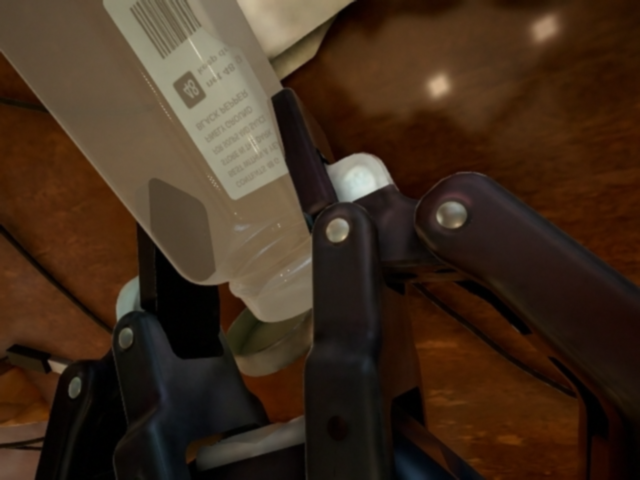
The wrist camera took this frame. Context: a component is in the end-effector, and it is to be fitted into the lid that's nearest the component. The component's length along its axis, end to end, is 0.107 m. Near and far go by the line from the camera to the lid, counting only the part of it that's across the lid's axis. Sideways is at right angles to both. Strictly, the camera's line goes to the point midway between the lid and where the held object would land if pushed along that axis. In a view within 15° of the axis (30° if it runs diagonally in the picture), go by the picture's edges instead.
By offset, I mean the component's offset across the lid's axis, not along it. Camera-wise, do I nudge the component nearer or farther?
farther
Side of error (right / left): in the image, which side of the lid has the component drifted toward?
Right
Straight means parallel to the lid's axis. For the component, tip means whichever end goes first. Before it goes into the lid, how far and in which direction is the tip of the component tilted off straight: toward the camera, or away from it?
3.0° away from the camera
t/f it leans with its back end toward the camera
true
